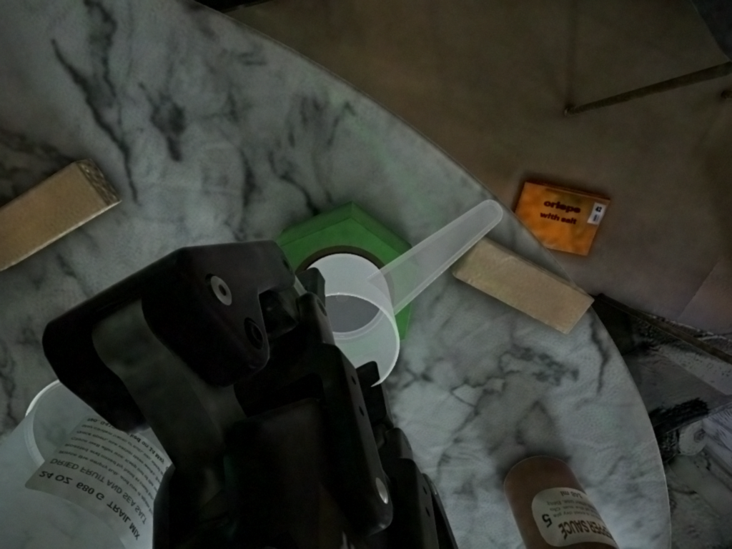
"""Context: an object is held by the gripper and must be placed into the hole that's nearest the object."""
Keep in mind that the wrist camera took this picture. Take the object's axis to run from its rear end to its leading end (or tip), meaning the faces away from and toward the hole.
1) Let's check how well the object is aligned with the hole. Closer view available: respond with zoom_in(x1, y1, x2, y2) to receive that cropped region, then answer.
zoom_in(250, 200, 450, 400)
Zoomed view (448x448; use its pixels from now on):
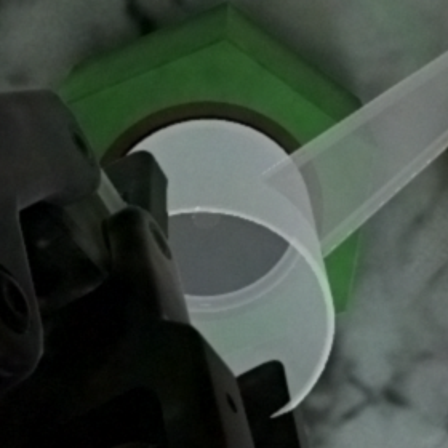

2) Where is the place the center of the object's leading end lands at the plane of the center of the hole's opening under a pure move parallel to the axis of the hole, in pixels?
(206, 208)

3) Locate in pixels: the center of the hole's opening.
(204, 216)

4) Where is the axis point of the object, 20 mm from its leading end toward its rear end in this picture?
(203, 257)

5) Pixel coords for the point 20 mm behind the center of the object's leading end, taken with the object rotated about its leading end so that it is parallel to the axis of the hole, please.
(202, 257)

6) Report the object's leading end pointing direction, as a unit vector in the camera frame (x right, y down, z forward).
[-0.03, -0.37, 0.93]

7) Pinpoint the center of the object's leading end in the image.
(206, 214)

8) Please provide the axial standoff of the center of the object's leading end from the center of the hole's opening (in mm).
3.3 mm

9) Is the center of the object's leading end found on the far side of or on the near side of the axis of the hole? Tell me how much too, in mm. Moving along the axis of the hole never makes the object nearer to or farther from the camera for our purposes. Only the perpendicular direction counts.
near side, 1.9 mm

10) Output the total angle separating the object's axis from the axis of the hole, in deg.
1 deg
